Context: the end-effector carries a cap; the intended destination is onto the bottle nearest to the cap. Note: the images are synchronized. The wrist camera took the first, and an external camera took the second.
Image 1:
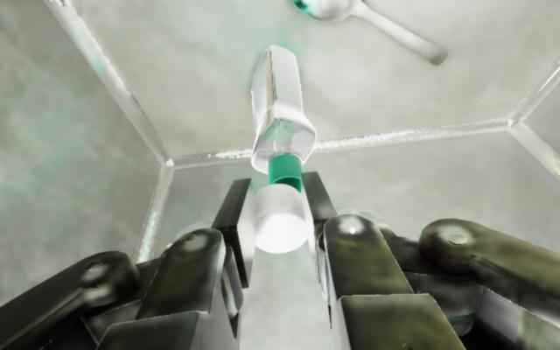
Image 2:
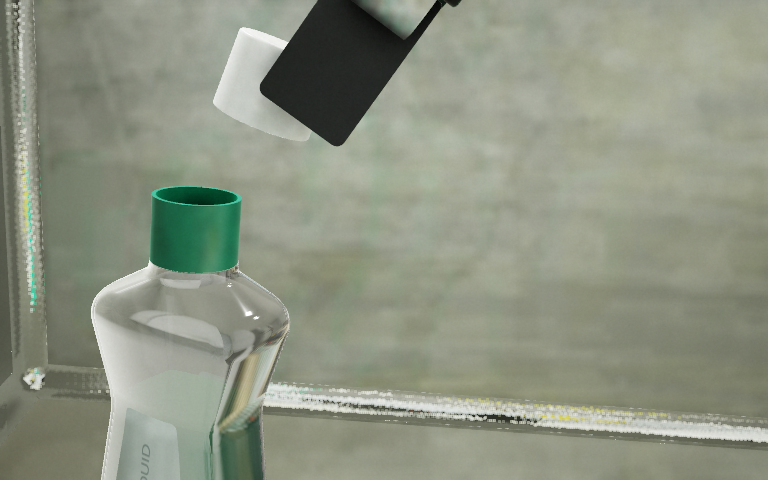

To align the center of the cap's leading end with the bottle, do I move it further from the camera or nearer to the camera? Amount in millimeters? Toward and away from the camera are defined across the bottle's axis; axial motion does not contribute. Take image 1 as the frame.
further, 13 mm
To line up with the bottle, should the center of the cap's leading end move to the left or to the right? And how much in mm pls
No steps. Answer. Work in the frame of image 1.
right, 6 mm
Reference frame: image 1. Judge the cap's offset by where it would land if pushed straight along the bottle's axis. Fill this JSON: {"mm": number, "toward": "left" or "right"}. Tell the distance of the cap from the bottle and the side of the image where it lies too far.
{"mm": 6, "toward": "left"}
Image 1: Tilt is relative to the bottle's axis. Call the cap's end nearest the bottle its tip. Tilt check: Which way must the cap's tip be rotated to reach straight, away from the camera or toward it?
The tip must be rotated 17° toward the camera.
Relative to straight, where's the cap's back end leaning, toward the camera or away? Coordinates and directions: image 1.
It's leaning toward the camera.
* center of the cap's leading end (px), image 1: (277, 204)
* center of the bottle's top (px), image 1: (287, 187)
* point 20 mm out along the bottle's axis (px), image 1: (292, 220)
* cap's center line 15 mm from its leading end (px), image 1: (280, 229)
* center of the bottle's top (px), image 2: (197, 195)
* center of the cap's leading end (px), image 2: (261, 120)
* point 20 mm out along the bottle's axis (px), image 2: (200, 108)
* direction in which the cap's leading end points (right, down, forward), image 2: [-0.39, 0.89, 0.25]
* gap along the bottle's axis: 18 mm
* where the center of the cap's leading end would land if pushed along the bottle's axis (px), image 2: (256, 195)
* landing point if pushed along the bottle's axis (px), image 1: (274, 174)
